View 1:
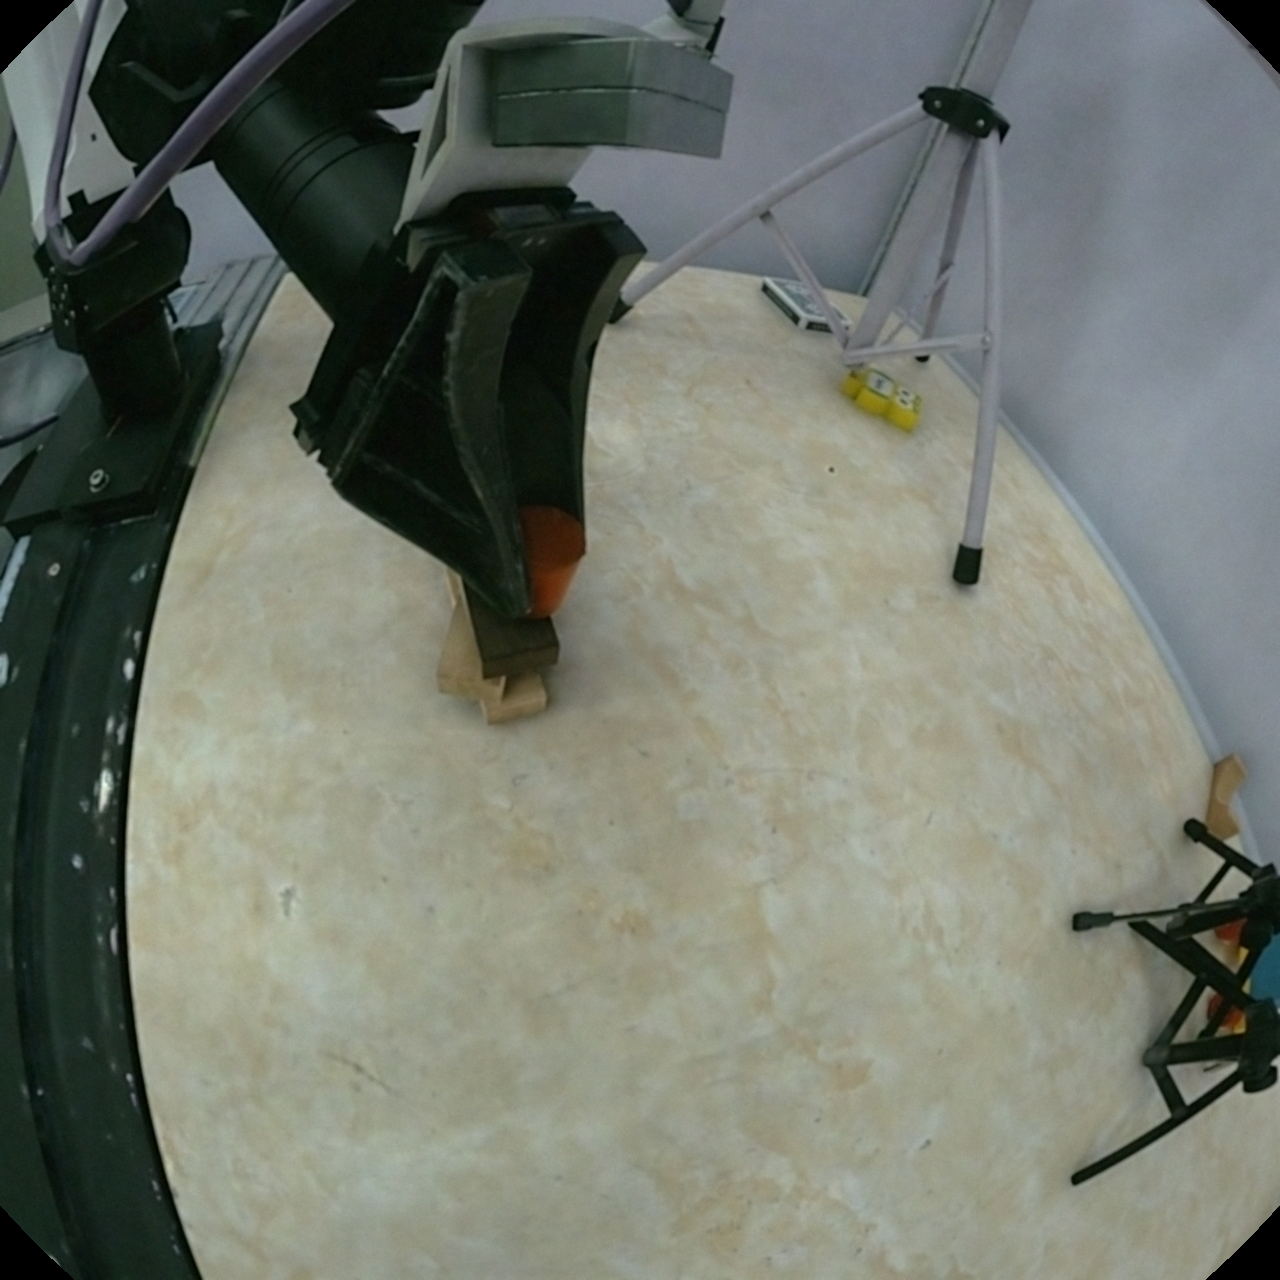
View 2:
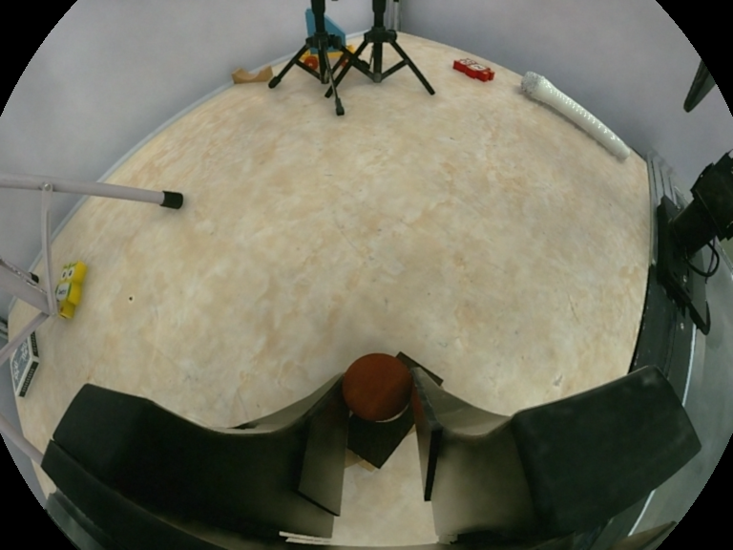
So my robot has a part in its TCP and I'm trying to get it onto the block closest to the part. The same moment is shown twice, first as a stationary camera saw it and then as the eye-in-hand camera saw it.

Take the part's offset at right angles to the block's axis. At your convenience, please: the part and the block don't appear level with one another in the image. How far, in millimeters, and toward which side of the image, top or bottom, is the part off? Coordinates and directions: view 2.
Toward the top, 9.2 mm
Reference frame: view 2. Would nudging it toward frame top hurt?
Yes
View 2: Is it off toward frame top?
Yes
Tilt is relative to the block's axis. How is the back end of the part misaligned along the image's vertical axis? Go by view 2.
Tilted up
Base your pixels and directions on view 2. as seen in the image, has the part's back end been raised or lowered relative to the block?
it's been raised.
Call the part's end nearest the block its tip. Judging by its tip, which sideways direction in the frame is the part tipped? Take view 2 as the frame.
Right
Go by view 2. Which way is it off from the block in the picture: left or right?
Left
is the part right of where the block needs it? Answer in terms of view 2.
no
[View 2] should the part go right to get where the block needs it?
yes
